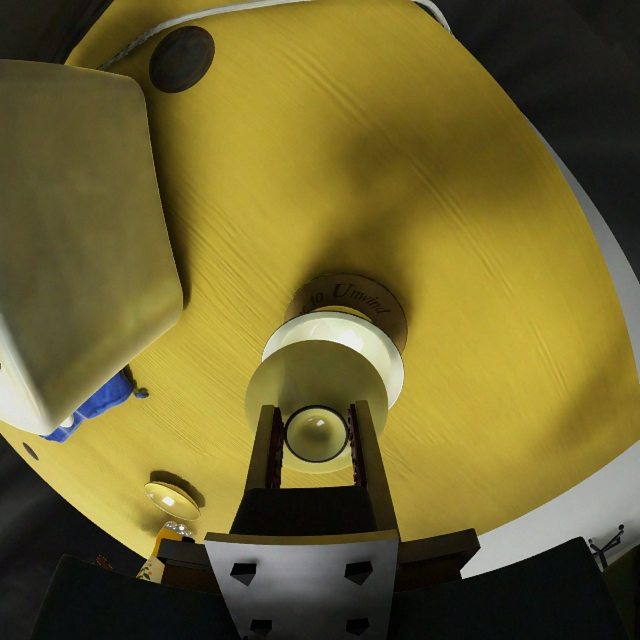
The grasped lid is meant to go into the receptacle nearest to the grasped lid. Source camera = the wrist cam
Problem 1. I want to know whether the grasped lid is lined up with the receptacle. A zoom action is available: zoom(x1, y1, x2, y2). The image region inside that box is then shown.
zoom(190, 230, 450, 490)
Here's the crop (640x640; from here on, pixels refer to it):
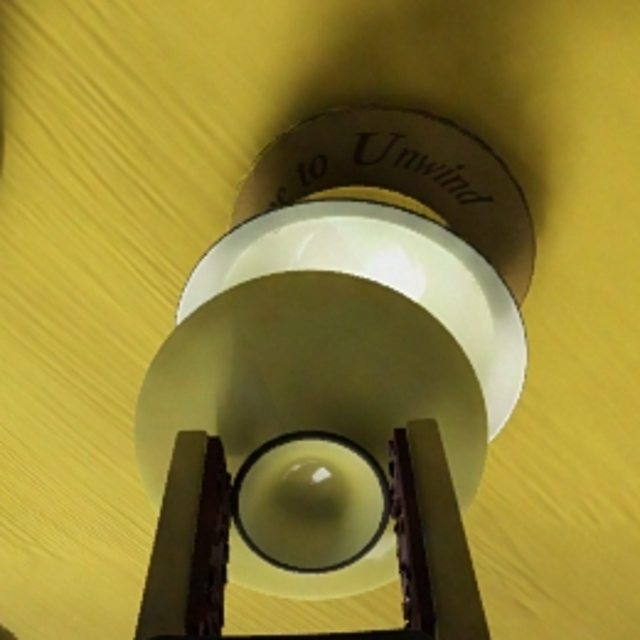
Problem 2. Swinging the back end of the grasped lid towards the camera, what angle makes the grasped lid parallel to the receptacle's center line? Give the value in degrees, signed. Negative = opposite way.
-23
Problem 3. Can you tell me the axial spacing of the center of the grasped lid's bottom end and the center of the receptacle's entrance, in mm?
37.7
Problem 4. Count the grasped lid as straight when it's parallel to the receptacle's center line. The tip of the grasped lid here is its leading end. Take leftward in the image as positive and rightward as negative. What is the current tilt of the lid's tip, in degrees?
5°
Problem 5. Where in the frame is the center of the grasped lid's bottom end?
[311, 445]
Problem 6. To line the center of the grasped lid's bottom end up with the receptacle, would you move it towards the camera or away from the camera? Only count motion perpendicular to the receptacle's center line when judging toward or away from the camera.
Away
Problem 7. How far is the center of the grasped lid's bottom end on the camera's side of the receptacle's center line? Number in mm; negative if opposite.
4.7
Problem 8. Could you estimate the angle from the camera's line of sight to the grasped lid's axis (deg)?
20
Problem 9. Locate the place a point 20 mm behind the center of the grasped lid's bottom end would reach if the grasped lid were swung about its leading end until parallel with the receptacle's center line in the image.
[295, 513]
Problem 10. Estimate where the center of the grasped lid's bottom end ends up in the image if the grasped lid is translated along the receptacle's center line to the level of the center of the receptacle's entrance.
[333, 345]
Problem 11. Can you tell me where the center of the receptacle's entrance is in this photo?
[347, 363]
